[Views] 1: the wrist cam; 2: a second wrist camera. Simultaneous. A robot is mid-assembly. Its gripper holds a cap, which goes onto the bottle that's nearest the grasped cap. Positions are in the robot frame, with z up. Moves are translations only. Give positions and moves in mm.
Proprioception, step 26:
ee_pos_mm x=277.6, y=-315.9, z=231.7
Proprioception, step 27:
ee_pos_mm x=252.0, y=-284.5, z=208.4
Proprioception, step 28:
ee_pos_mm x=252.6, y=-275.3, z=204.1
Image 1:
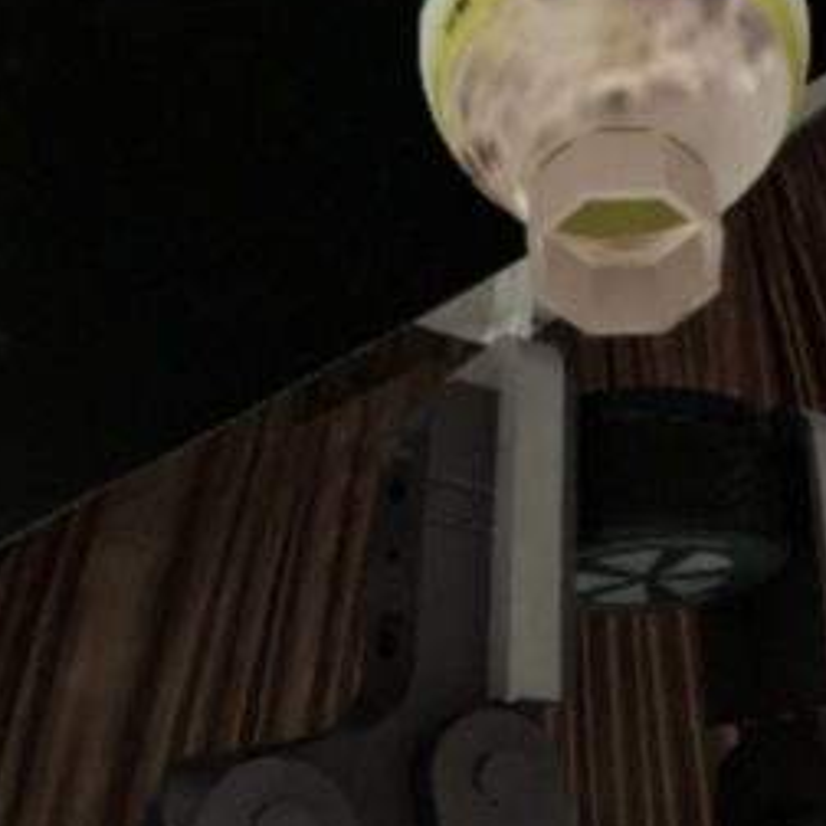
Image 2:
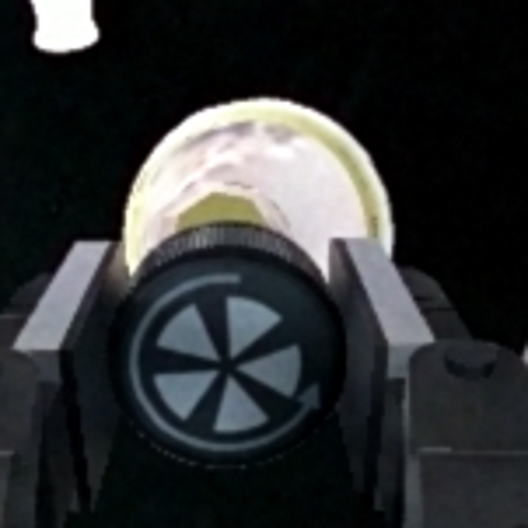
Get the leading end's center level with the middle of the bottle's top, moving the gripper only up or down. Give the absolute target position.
x=252.6, y=-275.3, z=183.2
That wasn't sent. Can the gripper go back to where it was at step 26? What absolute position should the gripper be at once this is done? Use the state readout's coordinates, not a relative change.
x=277.6, y=-315.9, z=231.7
